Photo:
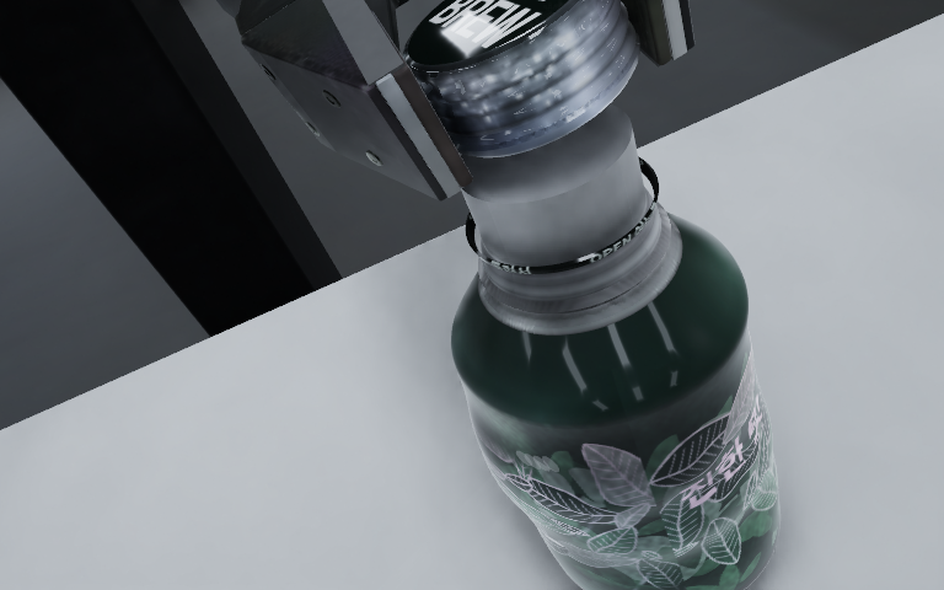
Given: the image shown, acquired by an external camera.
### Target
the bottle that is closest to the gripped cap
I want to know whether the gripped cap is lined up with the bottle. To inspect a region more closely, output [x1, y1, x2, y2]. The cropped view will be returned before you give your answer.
[310, 0, 720, 410]
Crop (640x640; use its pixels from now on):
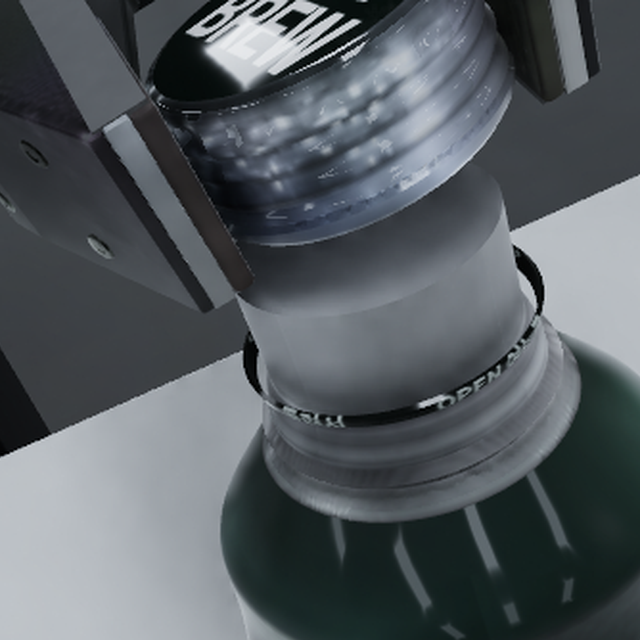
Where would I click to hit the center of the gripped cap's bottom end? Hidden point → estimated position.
(356, 145)
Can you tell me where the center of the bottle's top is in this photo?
(360, 230)
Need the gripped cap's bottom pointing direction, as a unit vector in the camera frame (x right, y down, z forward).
[0.44, 0.66, 0.61]
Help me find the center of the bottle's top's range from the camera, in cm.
13.4 cm
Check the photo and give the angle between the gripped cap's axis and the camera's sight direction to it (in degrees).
64°
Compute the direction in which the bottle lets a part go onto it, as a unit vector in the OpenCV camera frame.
[0.31, 0.71, 0.63]
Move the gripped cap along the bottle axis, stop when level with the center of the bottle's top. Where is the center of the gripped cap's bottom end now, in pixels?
(375, 213)
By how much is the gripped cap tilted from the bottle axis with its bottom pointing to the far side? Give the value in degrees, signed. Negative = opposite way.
1
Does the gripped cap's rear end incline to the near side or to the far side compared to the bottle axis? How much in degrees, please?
near side, 1°
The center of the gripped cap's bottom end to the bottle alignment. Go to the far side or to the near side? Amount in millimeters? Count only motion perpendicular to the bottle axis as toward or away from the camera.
near side, 3 mm
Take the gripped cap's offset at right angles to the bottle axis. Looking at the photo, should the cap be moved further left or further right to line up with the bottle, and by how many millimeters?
Further left, 2 mm
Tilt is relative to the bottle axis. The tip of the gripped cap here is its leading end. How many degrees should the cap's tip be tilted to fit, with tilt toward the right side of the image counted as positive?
-8°
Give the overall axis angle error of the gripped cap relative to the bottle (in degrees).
8°
